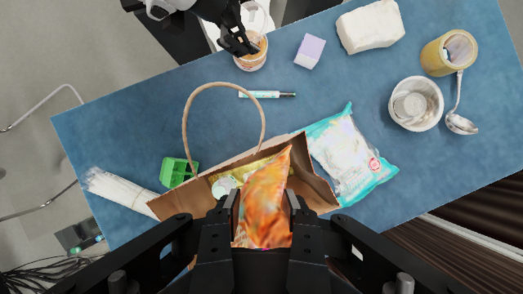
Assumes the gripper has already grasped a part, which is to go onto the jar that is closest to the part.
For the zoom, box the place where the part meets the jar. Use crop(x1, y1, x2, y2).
crop(200, 0, 300, 100)
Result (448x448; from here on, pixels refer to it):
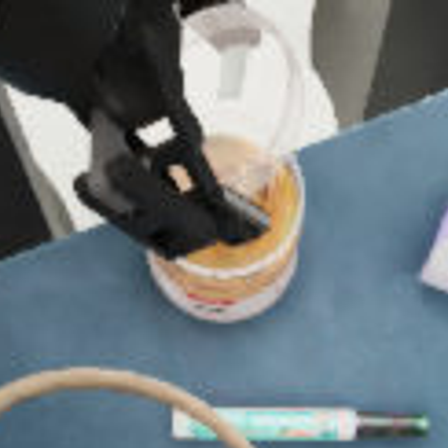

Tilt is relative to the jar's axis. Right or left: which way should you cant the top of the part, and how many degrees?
Right, 27 degrees

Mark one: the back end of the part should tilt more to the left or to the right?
right

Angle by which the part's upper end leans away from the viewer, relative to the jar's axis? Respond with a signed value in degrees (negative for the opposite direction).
-1

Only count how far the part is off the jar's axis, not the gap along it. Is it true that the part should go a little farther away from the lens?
No
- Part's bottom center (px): [221, 119]
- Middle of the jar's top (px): [221, 190]
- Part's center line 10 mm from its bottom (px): [211, 107]
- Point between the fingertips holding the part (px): [257, 142]
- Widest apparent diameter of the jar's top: 168 px
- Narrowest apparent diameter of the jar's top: 162 px
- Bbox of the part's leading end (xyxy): [145, 24, 305, 212]
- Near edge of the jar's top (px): [223, 273]
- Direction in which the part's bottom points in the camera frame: [0.41, -0.02, 0.91]

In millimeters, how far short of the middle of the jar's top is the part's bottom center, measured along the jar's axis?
Hard to tell at this size: about 0 to 42 mm. A closer look would settle it.
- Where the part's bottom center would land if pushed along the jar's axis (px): [222, 148]
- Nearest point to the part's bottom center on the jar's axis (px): [221, 164]
